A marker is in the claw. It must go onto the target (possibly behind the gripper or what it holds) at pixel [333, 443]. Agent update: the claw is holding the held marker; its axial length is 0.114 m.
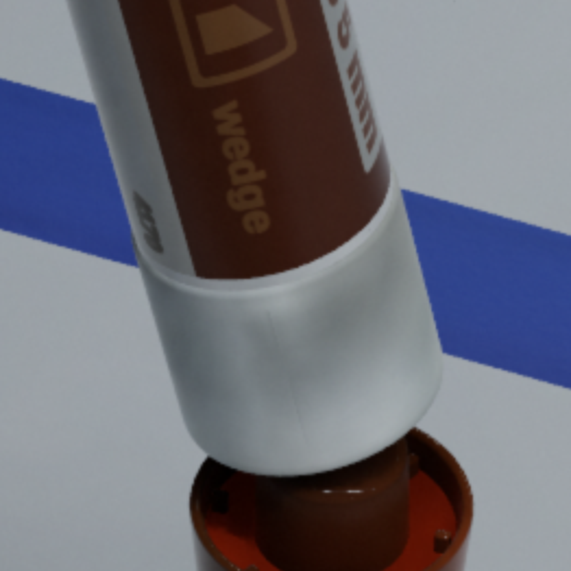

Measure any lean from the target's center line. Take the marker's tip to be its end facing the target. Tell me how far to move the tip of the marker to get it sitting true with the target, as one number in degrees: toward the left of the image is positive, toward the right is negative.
13°

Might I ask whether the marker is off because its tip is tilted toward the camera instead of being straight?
Yes

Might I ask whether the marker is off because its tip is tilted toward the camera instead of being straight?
Yes

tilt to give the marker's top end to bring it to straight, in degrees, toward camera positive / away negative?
+3°

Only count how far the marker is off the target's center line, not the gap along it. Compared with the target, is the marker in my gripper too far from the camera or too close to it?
It's too far from the camera.

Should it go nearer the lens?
Yes

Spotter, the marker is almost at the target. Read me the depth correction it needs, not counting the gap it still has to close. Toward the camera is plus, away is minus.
+3.0 mm

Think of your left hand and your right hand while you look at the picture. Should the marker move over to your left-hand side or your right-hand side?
It should move over to the right-hand side.

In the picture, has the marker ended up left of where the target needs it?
Yes
